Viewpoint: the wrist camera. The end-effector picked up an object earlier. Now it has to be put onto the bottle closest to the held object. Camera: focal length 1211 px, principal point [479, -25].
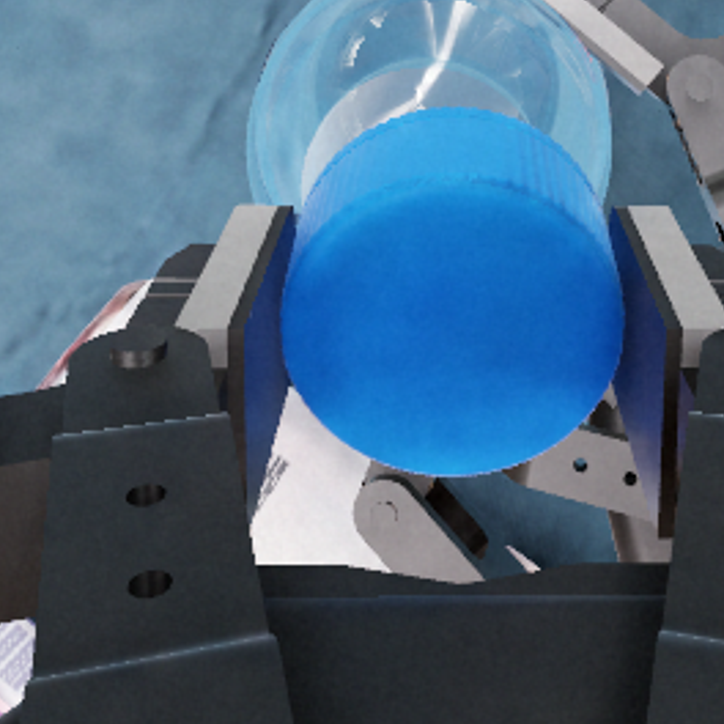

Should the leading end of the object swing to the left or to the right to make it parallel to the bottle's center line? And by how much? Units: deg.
0 degrees
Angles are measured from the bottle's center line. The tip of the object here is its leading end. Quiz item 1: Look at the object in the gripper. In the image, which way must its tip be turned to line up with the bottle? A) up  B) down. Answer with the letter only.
B
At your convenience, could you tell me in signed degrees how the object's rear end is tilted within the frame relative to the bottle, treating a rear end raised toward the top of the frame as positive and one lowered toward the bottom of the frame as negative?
-17°
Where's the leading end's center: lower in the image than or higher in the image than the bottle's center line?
lower
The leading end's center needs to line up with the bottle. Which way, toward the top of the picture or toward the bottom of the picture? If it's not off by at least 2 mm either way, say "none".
up
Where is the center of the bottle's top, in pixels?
[424, 190]
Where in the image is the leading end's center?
[452, 248]
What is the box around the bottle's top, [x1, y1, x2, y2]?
[300, 68, 547, 314]
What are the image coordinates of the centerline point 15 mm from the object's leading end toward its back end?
[452, 312]
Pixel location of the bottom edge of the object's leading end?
[452, 382]
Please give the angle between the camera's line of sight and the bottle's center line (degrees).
10 degrees
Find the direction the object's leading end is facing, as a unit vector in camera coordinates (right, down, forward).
[-0.02, -0.29, 0.96]
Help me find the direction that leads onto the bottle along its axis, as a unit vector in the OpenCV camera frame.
[-0.03, 0.00, 1.00]
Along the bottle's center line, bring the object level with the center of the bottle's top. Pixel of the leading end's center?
[452, 237]
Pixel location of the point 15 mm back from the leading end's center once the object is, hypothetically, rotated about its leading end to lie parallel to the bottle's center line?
[453, 276]
